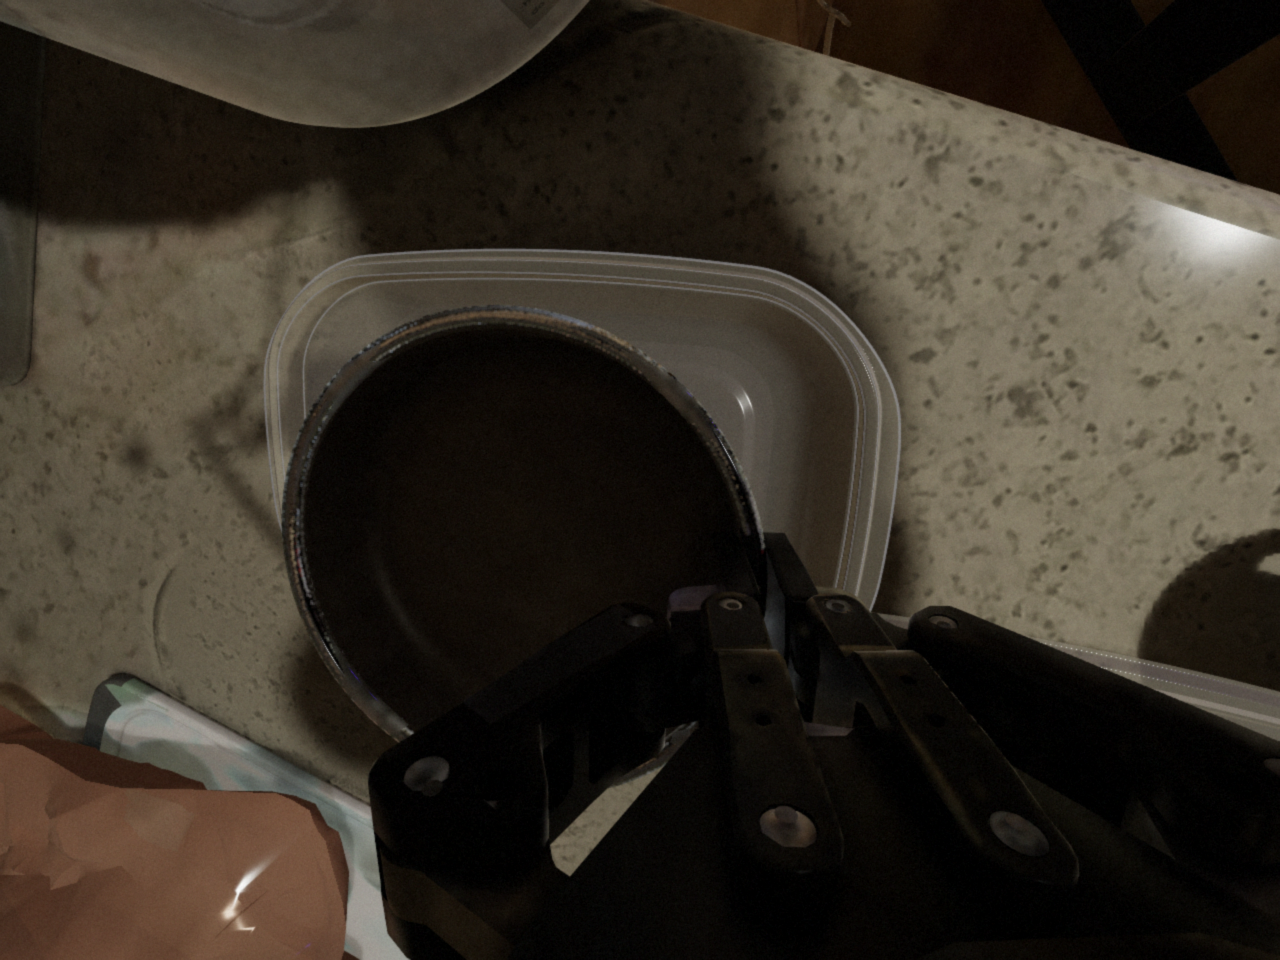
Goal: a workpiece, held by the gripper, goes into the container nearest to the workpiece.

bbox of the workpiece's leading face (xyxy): [378, 353, 724, 703]
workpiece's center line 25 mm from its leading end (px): [507, 568]
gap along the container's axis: 43.7 mm
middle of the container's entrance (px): [539, 481]
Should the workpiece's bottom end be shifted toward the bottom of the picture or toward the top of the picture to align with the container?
up
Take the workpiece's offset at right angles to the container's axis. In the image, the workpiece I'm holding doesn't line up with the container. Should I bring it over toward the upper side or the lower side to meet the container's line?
upper
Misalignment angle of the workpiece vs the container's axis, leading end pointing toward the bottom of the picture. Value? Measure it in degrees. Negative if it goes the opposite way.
1
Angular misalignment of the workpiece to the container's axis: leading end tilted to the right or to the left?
left
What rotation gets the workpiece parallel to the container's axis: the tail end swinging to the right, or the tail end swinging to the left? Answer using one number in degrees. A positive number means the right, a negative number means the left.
-3
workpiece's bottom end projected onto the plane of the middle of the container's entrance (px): [589, 499]
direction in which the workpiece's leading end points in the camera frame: [0.21, -0.23, 0.95]
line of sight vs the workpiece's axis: 28 degrees
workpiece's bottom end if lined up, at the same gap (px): [481, 516]
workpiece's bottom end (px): [541, 539]
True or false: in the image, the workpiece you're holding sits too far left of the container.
False
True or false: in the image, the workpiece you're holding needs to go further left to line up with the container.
True
